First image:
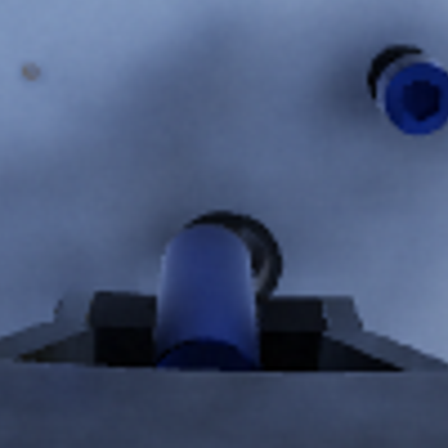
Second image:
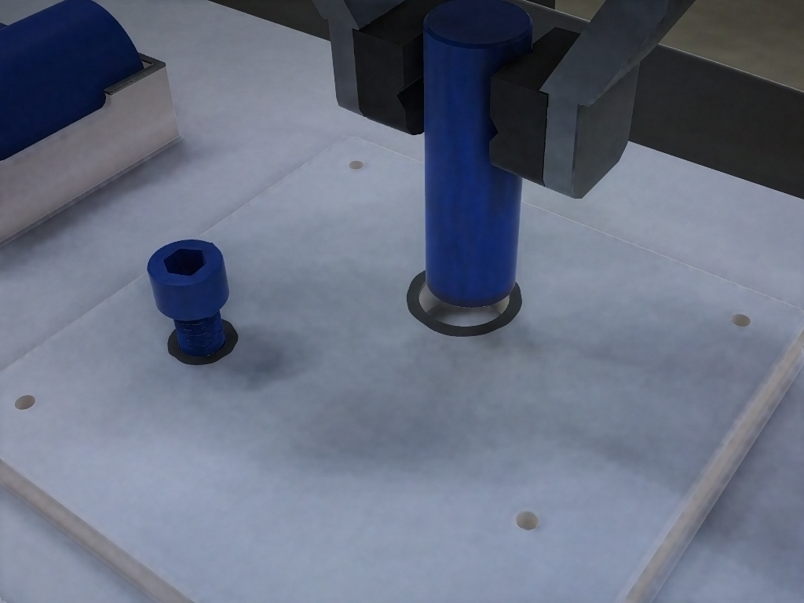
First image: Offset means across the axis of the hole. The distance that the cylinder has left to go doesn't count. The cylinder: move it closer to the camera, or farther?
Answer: Farther
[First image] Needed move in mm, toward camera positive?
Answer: -3.9 mm
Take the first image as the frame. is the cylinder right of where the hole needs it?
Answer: no
